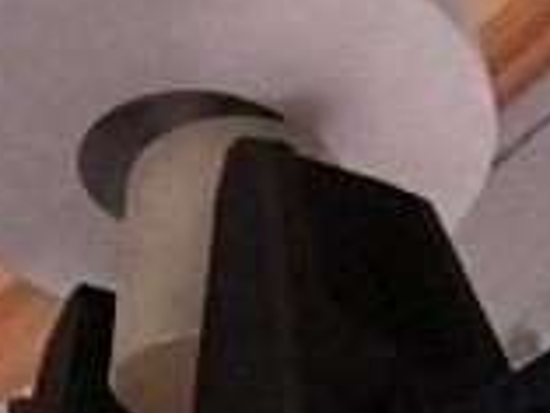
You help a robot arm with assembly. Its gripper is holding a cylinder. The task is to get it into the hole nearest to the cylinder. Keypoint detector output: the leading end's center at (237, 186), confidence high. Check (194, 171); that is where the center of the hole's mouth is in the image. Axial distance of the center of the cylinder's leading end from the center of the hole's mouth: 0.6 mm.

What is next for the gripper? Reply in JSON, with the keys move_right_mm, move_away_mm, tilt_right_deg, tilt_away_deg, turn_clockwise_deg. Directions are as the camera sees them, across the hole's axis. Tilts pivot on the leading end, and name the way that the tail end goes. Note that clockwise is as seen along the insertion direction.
{"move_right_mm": -5.4, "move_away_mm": -2.0, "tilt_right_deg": -1, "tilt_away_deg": 0, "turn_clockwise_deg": 0}
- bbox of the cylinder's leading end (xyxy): [128, 113, 344, 247]
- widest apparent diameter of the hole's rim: 237 px
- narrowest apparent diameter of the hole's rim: 149 px
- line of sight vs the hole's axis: 50°
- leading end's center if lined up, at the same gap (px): (194, 175)
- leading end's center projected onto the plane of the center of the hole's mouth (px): (237, 182)
